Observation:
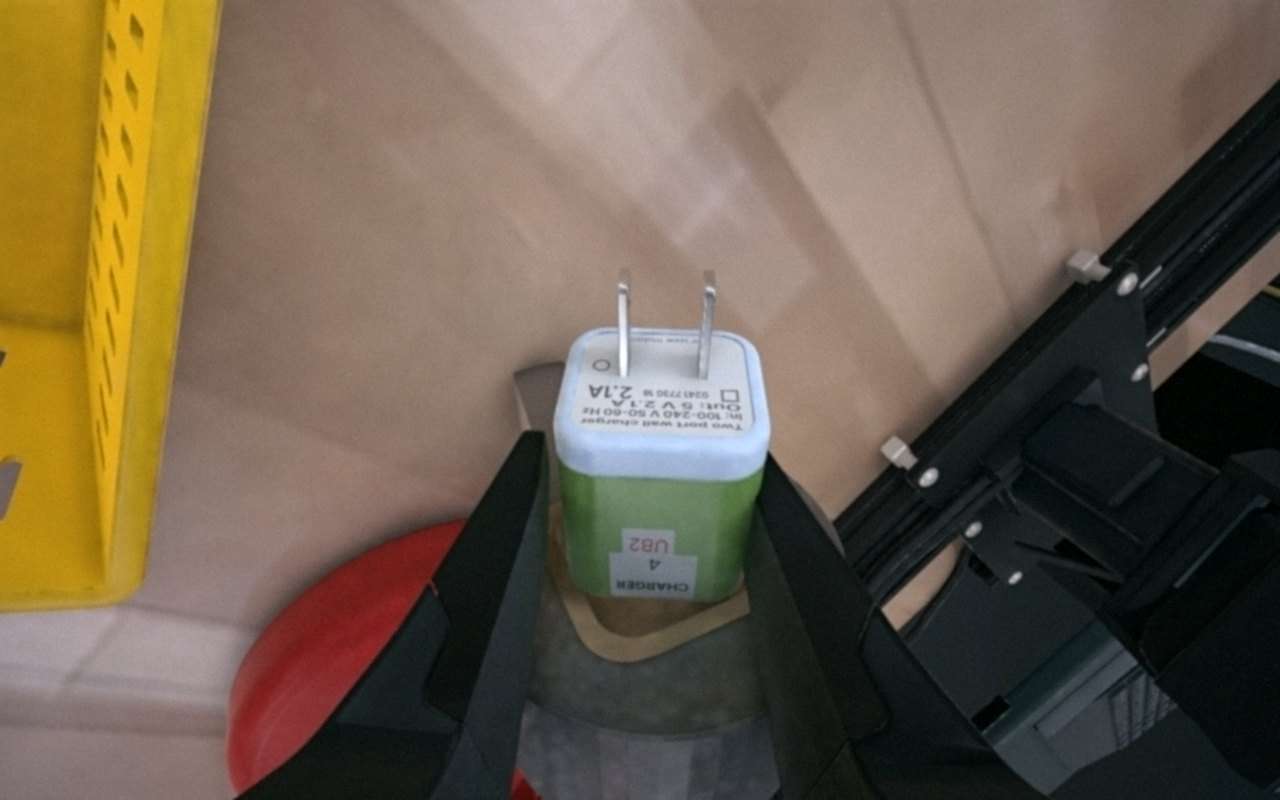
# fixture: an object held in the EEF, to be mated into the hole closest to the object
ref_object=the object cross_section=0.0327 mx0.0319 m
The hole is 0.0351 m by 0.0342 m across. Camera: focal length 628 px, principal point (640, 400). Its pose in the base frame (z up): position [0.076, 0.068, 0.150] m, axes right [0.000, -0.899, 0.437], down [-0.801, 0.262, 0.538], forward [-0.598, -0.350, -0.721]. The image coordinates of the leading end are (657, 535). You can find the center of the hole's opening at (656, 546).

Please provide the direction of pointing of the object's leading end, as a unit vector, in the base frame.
[-1.00, -0.01, -0.04]

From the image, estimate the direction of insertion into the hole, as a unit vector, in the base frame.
[-1.00, 0.00, 0.00]

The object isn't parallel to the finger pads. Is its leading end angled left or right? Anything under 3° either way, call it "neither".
neither

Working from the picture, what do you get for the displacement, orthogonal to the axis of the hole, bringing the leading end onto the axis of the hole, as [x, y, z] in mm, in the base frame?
[0.0, 0.1, -0.1]

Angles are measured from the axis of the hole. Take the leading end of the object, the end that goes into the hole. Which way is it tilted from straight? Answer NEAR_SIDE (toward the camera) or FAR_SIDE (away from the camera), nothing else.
FAR_SIDE

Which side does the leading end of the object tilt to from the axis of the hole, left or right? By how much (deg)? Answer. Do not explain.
1° left

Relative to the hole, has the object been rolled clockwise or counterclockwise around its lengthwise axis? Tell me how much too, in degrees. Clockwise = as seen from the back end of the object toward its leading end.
29° clockwise

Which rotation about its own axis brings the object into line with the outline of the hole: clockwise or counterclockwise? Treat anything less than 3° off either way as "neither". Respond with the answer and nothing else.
counterclockwise

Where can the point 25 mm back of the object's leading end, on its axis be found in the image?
(660, 443)

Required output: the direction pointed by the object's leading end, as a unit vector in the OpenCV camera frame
[-0.01, 0.78, 0.63]

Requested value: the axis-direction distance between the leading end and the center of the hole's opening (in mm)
3.6

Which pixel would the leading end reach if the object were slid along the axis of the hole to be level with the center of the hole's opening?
(656, 547)
